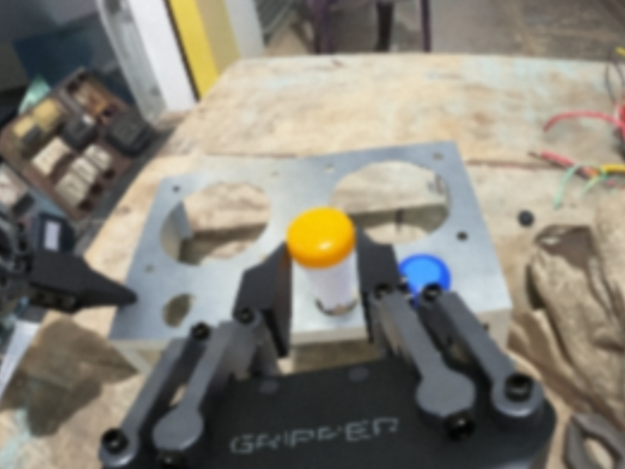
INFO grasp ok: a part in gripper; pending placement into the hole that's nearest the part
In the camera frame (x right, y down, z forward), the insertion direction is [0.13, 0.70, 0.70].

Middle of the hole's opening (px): [337, 297]
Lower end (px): [336, 300]
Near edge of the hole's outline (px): [341, 315]
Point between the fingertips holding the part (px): [321, 236]
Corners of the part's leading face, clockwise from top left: [320, 294], [347, 286], [353, 305], [325, 313]
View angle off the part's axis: 36°
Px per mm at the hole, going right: 2.1
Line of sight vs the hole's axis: 36°
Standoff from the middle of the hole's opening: 3 mm
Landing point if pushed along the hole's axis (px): [337, 303]

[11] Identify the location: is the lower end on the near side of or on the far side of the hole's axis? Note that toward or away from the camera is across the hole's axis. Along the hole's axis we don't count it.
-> Near side

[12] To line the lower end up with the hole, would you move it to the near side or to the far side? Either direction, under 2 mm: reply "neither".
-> Far side

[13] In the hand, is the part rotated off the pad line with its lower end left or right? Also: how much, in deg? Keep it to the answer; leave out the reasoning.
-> 0°

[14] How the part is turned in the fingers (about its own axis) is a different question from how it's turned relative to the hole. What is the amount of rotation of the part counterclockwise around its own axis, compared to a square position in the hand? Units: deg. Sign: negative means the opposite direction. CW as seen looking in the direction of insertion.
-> +8
